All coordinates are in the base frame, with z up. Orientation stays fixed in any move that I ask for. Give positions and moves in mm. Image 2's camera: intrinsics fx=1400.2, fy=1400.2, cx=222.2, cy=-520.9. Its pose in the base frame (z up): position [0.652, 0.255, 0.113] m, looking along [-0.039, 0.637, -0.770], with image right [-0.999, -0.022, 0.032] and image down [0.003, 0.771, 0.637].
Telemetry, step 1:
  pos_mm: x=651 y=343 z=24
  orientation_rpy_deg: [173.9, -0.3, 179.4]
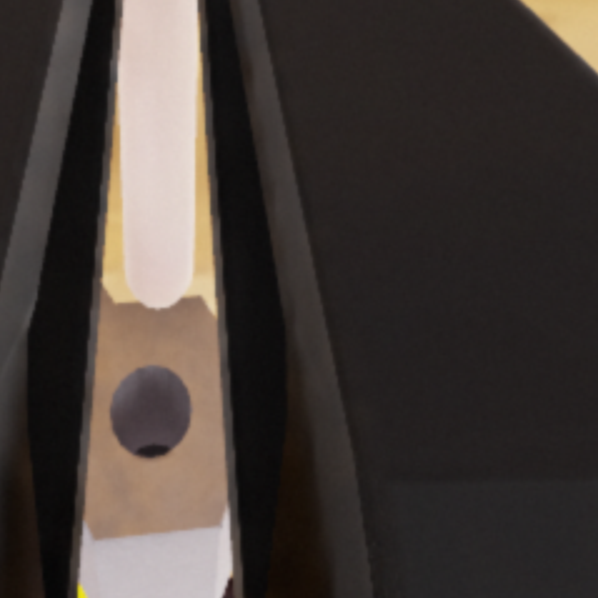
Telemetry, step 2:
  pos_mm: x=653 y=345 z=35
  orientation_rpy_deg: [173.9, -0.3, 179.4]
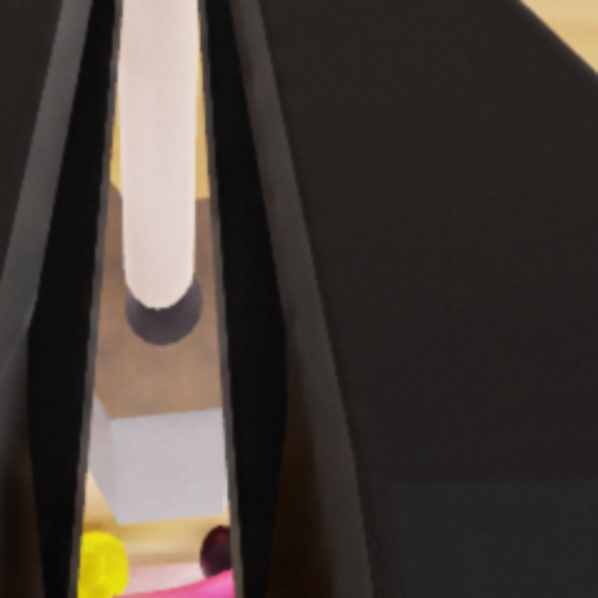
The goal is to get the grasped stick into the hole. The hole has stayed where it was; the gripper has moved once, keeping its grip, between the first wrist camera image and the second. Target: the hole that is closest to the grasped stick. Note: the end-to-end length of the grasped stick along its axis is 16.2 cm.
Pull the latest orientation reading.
[173.9, -0.3, 179.4]
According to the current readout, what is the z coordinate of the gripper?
35 mm
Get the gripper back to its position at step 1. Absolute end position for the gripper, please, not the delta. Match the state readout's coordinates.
x=651 y=343 z=24
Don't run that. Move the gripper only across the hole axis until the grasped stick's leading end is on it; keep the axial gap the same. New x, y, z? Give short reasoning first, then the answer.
Now at x=653 y=345 z=35
Move by x=0 y=0 z=-2
x: 653 + 0 = 653
y: 345 + 0 = 345
z: 35 - 2 = 33
=> x=653 y=345 z=33
